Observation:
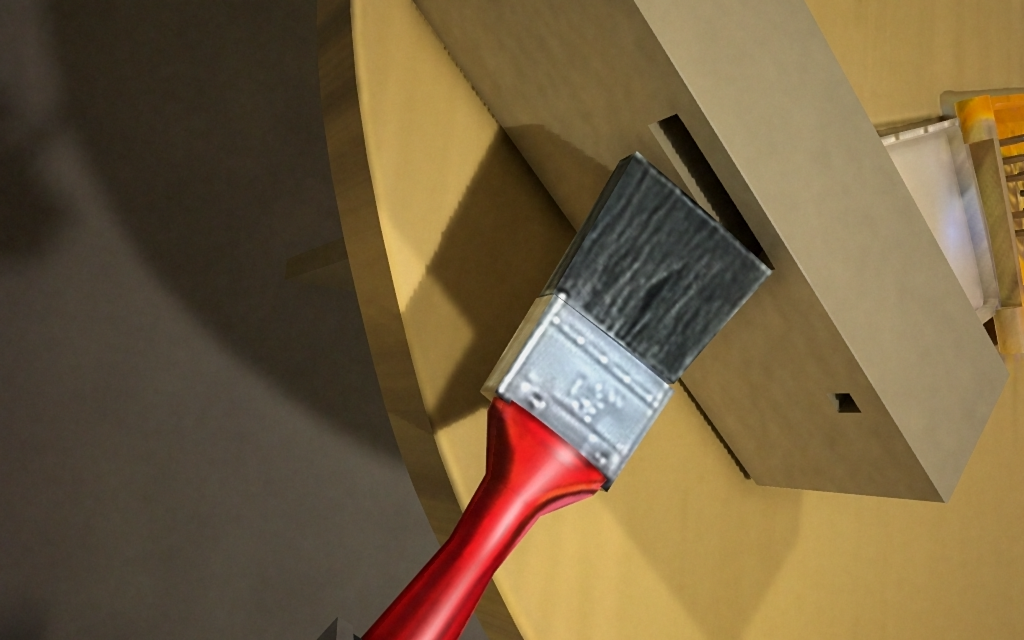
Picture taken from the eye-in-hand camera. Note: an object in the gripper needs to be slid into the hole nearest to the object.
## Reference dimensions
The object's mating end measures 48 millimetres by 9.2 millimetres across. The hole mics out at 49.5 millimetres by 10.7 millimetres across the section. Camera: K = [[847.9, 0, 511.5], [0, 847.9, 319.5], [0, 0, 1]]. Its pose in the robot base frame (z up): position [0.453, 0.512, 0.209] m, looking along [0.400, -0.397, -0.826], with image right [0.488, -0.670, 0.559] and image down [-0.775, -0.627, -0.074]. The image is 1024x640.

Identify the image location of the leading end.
(697, 215)
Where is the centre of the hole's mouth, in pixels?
(712, 198)
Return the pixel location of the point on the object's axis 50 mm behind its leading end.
(593, 372)
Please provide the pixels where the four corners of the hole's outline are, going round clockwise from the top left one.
(647, 125), (677, 113), (776, 269), (744, 274)
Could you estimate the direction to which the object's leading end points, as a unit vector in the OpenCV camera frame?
[0.56, -0.79, 0.26]
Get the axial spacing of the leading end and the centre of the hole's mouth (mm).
7 mm
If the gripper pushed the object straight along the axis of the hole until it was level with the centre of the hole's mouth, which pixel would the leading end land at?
(710, 199)
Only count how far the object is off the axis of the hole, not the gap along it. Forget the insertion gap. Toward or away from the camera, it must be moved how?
Toward the camera
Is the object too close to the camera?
No.
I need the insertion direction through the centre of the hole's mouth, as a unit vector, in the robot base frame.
[0.98, -0.18, 0.00]
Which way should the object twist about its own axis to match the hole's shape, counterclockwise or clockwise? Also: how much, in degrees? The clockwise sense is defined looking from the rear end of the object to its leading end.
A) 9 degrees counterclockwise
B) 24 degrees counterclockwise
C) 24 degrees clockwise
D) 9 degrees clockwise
D
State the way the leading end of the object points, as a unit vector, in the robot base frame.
[0.99, 0.02, 0.16]
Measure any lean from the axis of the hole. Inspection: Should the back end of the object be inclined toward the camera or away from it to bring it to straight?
The back end should be inclined 13° toward the camera.
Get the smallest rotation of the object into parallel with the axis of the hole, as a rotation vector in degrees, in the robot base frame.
[2, 9, -11]
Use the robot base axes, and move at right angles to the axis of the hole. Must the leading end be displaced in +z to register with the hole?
yes
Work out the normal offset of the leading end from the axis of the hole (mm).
1 mm
